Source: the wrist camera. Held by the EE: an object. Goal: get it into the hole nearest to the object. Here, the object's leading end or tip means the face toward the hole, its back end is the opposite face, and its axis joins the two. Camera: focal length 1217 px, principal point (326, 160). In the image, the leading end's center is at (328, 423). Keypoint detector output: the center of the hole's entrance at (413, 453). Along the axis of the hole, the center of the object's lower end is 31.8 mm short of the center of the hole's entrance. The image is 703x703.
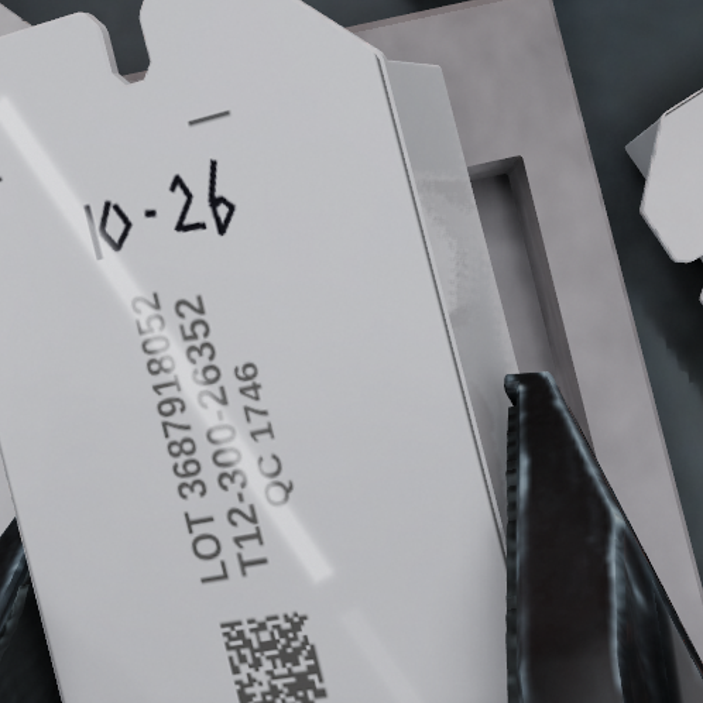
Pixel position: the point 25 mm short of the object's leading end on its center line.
(245, 505)
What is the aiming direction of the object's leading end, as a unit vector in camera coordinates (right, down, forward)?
[0.27, -0.05, 0.96]
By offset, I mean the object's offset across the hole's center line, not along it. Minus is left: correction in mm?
9.7 mm
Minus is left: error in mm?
-9.7 mm
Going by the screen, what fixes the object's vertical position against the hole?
Bring it lower
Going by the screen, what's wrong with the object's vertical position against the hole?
It's high
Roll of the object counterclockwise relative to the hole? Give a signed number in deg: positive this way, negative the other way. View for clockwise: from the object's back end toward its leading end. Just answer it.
1
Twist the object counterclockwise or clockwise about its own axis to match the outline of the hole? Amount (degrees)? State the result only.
Clockwise, 1 deg
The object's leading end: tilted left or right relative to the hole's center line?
Right
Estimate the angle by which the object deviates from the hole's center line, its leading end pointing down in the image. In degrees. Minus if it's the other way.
-12
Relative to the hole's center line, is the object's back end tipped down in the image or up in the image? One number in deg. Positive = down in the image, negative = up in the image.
12
